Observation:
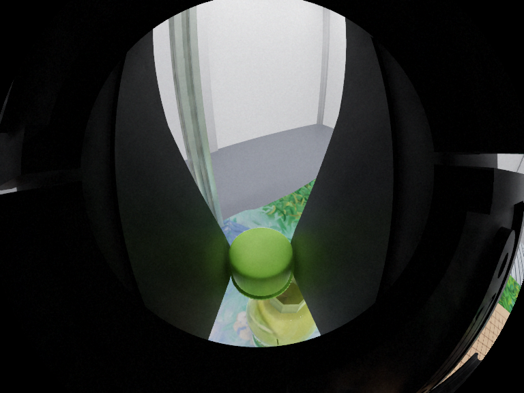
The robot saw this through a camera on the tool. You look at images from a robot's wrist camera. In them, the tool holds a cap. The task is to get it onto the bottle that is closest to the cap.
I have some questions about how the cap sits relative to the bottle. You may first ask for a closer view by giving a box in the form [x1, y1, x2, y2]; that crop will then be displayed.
[160, 180, 340, 360]
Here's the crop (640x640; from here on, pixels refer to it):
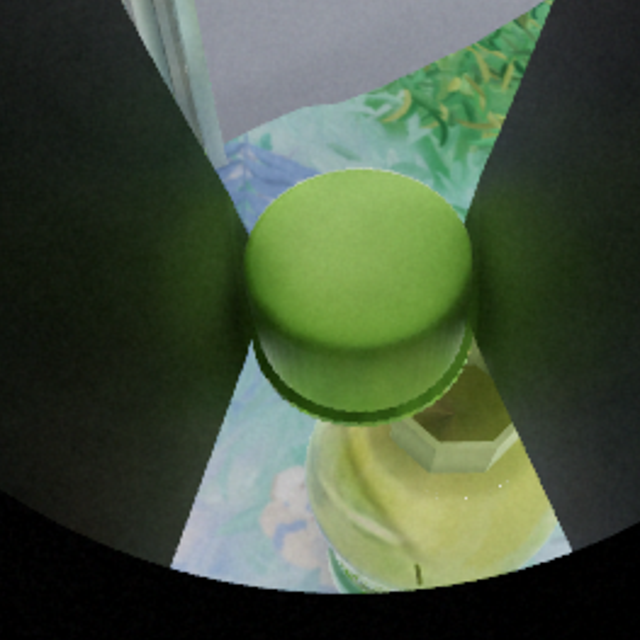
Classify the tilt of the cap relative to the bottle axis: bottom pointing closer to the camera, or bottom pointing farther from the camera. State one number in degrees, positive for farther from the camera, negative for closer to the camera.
-1
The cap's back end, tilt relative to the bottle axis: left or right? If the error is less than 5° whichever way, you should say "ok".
ok
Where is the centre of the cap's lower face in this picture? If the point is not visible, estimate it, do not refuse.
[362, 325]
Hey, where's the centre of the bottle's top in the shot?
[464, 384]
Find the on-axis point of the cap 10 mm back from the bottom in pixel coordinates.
[360, 289]
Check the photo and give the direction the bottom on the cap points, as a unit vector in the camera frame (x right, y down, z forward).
[0.03, 0.79, 0.61]
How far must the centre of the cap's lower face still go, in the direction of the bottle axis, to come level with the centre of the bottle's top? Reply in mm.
22.7 mm
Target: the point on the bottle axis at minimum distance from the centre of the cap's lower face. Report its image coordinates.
[481, 325]
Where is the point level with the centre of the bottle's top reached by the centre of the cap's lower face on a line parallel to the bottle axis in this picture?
[363, 384]
